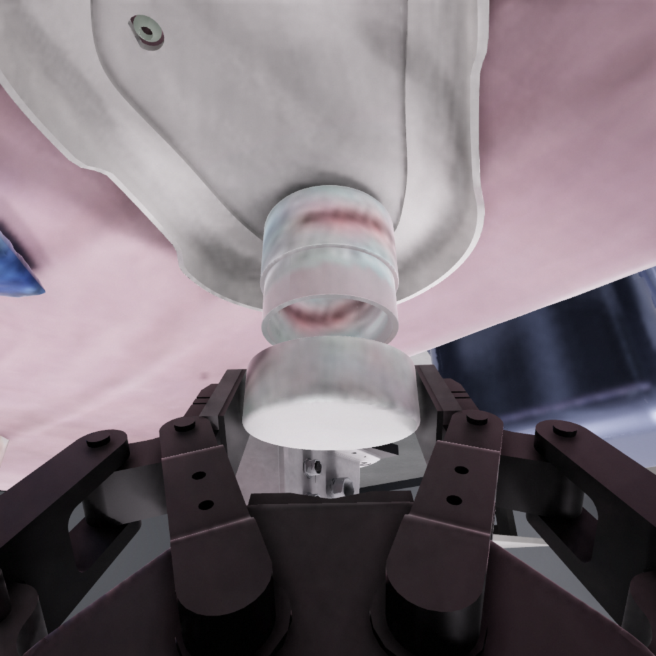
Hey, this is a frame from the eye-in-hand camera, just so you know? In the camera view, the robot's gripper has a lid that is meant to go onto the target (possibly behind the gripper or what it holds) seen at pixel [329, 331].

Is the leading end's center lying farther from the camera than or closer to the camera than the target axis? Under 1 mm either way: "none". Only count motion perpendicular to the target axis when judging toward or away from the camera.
Farther
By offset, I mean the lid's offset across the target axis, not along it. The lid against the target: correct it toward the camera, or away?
toward the camera
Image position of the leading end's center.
[330, 373]
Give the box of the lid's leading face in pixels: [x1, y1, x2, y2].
[246, 335, 414, 401]
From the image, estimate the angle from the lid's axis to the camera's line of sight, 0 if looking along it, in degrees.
67
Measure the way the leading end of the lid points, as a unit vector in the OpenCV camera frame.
[0.00, -0.88, 0.48]
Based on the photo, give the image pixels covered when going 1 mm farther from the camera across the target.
1.4
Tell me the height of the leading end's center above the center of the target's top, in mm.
12.0
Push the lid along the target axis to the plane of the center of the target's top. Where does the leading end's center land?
[330, 341]
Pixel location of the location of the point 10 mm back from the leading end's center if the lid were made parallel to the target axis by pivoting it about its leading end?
[331, 402]
